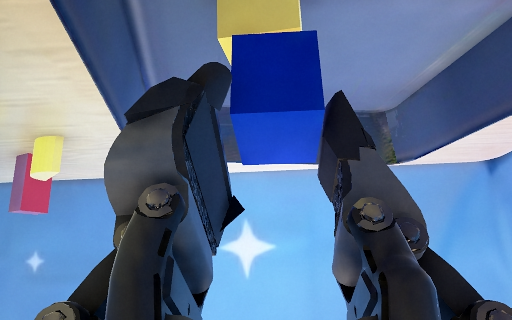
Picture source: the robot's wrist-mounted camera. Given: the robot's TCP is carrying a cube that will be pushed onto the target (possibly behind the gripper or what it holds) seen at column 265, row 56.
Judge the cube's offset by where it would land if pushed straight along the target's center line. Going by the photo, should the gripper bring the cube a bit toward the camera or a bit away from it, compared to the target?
A bit toward the camera, 1.9 mm.
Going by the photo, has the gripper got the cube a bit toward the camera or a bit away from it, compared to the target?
A bit away from the camera, 1.9 mm.
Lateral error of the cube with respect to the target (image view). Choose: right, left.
Right
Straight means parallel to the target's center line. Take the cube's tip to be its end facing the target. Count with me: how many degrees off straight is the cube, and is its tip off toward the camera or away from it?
10 degrees, away from the camera.
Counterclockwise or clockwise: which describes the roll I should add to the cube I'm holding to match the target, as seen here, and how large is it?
Counterclockwise, 7°.
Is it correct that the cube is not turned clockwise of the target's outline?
No
